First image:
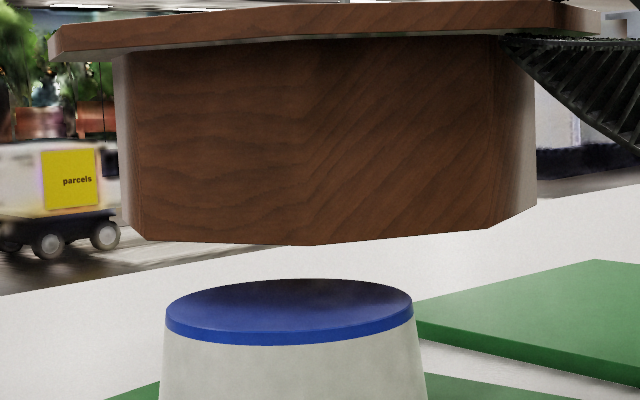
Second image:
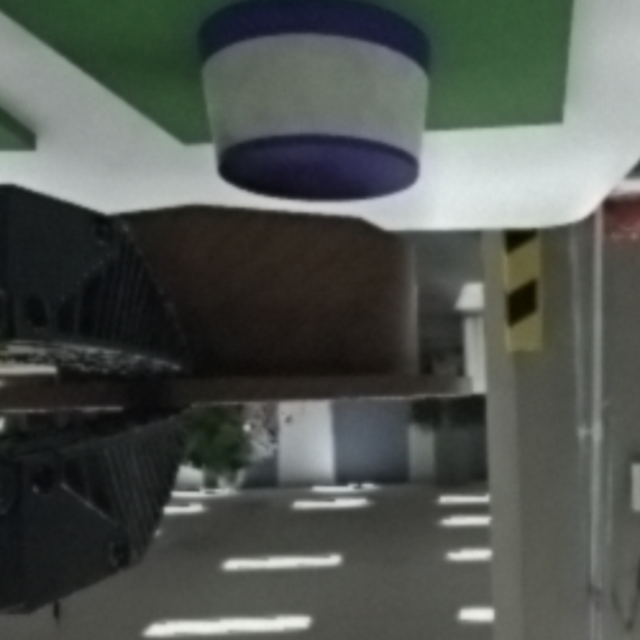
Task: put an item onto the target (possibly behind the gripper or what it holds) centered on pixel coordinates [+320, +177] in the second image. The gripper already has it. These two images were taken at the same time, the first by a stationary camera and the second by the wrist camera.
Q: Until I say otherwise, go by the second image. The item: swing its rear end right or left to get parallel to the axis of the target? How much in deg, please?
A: 0.5° left

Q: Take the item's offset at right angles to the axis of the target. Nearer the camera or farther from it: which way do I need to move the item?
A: Nearer the camera.

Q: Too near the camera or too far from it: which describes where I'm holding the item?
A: Too far from it.
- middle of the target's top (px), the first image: (289, 301)
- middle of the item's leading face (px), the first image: (326, 212)
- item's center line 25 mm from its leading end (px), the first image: (322, 120)
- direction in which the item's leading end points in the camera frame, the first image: [0.05, 0.99, 0.11]
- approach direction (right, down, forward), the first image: [0.04, 0.99, 0.11]
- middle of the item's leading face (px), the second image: (237, 246)
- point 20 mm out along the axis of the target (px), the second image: (321, 243)
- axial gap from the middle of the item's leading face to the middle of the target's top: 17.3 mm
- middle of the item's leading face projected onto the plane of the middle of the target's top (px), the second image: (236, 192)
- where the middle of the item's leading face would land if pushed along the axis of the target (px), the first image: (328, 275)
